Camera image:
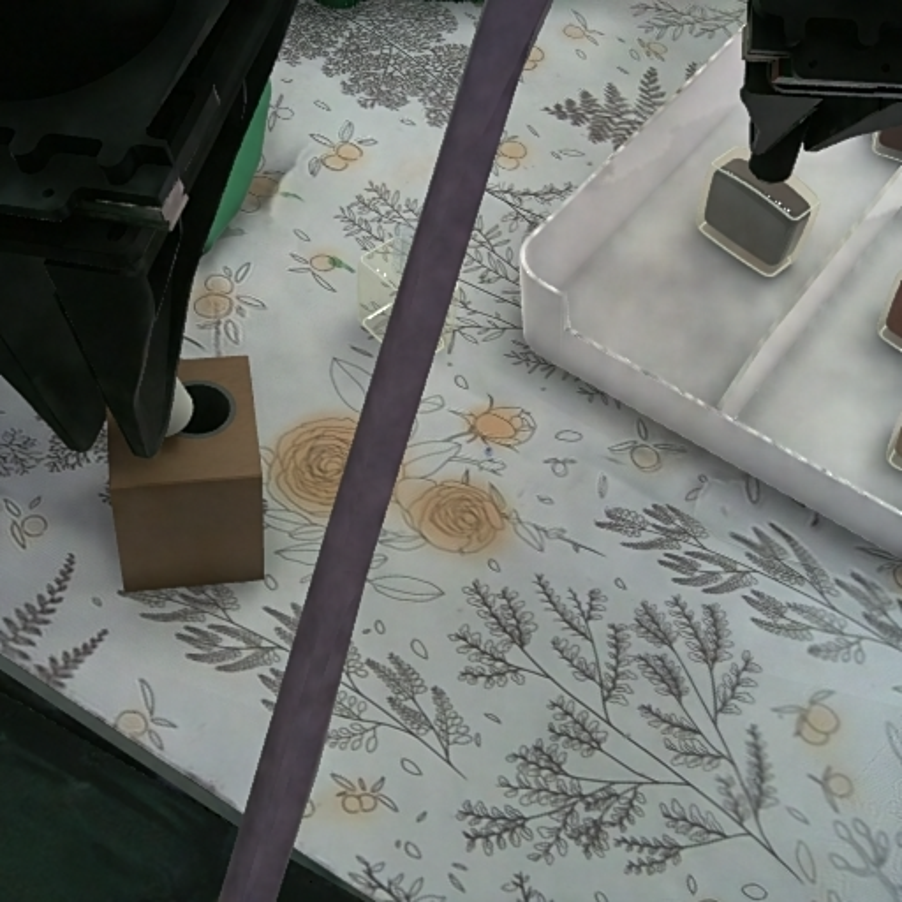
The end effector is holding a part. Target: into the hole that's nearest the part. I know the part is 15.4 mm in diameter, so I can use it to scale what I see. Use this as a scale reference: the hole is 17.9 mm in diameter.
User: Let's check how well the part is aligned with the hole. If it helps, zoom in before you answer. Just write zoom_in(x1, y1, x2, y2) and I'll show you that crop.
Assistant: zoom_in(20, 320, 240, 540)
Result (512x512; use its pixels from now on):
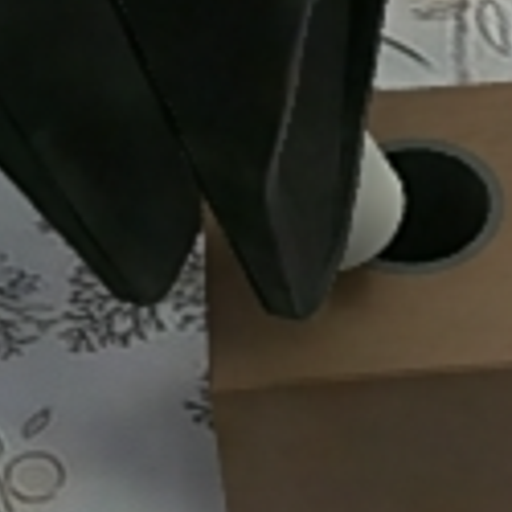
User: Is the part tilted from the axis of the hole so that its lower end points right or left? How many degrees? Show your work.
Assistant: Lower end at [341, 215]
10 mm back along its center line: [311, 172]
If it were straight, that would be at [336, 158]
The difference has a component of 26.2 px left
At about 9.02 px/mm, that's 26.2 / 9.02 = 2.9 mm
Its rear end leans asin(2.9 / 10) = 17° that way, so its lower end points right
=> Right, 17°
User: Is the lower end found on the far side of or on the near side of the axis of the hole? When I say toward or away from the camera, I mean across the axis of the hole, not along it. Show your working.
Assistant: Lower end at [341, 215], hole at [413, 205]
Gap along the axis ≈ 5.9 mm
Pushed straight in, it lands at [344, 248]
Its miss has a component of 38.1 px to the near side
Scale that way ≈ 6.55 px/mm
Offset = 38.1 / 6.55 = 5.8 mm
=> Near side
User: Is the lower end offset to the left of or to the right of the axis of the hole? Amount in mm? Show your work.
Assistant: Lower end at [341, 215], hole at [413, 205]
Gap along the axis ≈ 5.9 mm
Pushed straight in, it lands at [344, 248]
Its miss has a component of 72.3 px left
Scale that way ≈ 8.67 px/mm
Offset = 72.3 / 8.67 = 8.3 mm
=> Left, 8.3 mm
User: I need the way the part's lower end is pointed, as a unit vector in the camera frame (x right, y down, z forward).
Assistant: [0.19, 0.47, 0.86]
